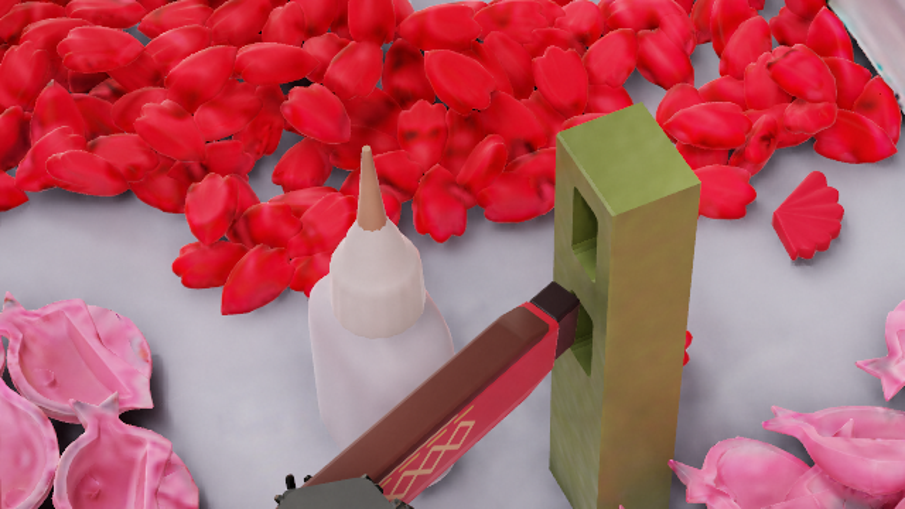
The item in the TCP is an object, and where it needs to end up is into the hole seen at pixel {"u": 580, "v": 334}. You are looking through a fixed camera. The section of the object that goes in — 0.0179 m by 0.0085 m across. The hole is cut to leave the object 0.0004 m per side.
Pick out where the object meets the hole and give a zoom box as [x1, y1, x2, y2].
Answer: [240, 69, 680, 509]
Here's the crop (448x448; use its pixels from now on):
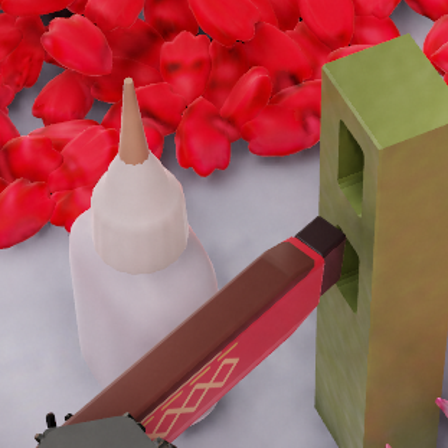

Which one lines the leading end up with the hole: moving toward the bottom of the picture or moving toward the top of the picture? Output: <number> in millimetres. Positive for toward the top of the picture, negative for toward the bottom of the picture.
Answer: -5.2

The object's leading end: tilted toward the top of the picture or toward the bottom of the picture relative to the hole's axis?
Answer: Up

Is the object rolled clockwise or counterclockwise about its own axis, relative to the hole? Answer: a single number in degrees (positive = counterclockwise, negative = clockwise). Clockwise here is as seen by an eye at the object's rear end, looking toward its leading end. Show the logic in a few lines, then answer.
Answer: Across its leading end, its midline runs from (315, 235) to (345, 256)
Matched to the hole, that would run from (315, 236) to (345, 256)
So it's rolled about 2° clockwise
Final answer: -2

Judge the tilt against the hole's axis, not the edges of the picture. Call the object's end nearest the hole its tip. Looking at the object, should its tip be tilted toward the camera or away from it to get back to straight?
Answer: toward

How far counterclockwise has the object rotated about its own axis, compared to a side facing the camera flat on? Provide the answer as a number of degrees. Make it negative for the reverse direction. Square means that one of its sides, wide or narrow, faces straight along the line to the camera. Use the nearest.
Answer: 24

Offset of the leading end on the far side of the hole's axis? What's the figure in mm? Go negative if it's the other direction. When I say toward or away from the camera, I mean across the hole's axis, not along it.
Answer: -12.0

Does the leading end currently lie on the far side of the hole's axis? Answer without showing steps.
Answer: No

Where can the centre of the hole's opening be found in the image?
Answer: (346, 270)

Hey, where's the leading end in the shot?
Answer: (330, 246)

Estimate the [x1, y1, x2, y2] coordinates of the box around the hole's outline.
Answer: [334, 221, 359, 317]

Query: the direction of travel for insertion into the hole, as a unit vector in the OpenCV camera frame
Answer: [0.90, -0.34, 0.26]

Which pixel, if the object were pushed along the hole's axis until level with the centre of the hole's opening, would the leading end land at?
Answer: (354, 236)

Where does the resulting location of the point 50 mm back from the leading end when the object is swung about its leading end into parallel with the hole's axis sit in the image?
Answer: (76, 345)

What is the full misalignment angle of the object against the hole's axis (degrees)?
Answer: 23 degrees
